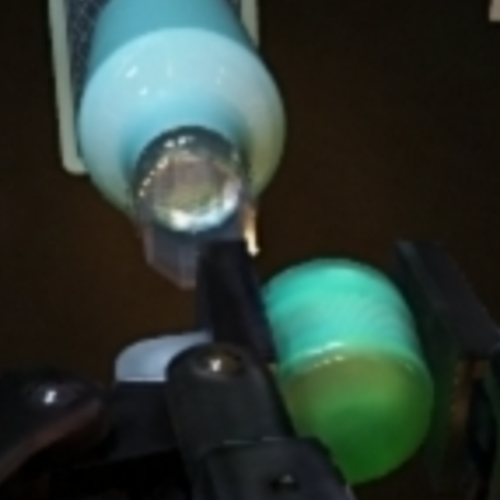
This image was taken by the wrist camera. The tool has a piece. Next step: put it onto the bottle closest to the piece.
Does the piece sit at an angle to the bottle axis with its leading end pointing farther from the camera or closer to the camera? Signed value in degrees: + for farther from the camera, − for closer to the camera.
-8
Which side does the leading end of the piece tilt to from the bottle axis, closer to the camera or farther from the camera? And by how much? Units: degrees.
8° closer
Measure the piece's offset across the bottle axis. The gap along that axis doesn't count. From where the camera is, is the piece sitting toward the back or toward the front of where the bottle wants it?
back
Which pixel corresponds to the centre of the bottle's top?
(199, 235)
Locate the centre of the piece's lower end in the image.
(324, 334)
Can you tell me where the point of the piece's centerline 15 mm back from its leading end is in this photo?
(341, 396)
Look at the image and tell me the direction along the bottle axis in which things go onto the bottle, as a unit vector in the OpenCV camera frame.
[0.04, -0.41, 0.91]
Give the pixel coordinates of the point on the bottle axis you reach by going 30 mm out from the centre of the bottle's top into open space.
(210, 307)
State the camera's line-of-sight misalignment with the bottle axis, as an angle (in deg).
21
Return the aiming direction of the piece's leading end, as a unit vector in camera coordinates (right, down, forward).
[0.02, -0.53, 0.85]
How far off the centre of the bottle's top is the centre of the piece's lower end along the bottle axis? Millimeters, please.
38 mm
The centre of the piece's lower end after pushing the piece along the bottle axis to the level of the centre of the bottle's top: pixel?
(291, 240)
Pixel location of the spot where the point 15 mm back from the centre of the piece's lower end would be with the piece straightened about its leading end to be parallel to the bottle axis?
(341, 383)
